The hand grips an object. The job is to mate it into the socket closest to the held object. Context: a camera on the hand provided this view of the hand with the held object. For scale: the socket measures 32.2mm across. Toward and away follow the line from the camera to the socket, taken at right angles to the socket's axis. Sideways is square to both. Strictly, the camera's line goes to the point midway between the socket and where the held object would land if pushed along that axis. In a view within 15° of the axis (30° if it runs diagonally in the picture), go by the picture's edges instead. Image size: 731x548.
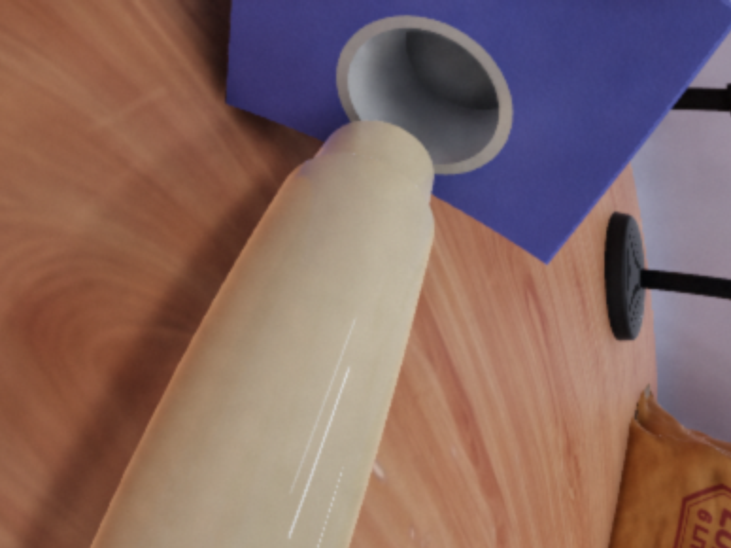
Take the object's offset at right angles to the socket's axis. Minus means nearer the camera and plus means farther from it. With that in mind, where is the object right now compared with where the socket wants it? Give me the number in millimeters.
+19 mm
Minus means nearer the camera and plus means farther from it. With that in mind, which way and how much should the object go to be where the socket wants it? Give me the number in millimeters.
-19 mm
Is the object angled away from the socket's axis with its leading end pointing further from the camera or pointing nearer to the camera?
further
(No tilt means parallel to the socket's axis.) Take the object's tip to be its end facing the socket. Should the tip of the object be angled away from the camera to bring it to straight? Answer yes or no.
no
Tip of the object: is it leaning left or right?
Left.
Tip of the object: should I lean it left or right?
Right.
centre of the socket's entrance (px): x=421, y=98
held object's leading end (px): x=378, y=165
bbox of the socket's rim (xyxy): [348, 28, 498, 164]
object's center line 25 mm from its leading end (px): x=350, y=229
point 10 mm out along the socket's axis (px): x=402, y=117
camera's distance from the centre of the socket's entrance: 12.6 cm
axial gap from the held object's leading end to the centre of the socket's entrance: 3 mm
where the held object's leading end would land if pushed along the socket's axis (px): x=384, y=158
